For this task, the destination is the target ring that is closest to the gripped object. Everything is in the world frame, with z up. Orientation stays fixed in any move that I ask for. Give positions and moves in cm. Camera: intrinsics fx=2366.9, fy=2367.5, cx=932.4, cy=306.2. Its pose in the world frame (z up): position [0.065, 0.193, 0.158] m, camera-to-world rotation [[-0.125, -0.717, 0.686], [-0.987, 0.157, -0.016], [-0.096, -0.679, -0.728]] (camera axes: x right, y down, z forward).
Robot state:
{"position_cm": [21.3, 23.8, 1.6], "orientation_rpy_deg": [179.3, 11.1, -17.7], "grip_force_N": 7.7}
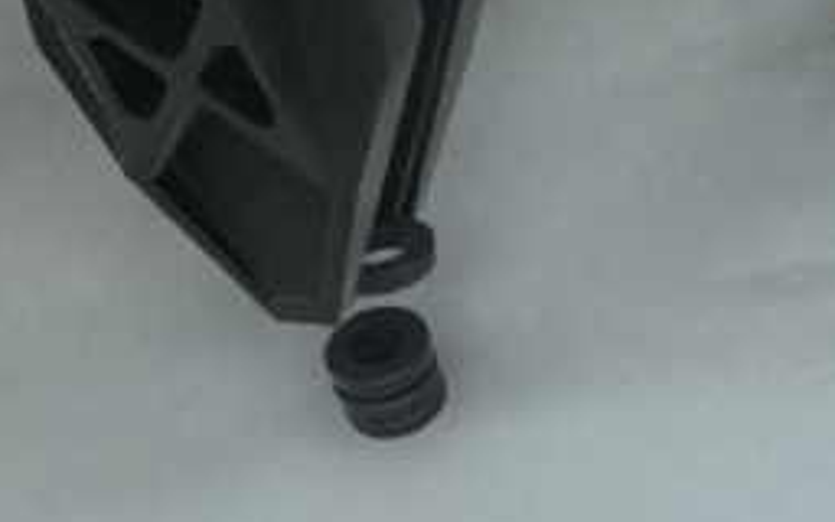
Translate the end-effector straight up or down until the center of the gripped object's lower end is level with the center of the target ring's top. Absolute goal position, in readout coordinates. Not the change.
[21.3, 23.8, 0.6]
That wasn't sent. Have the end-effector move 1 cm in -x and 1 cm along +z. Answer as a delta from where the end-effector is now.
[-1.0, 0.0, 1.0]
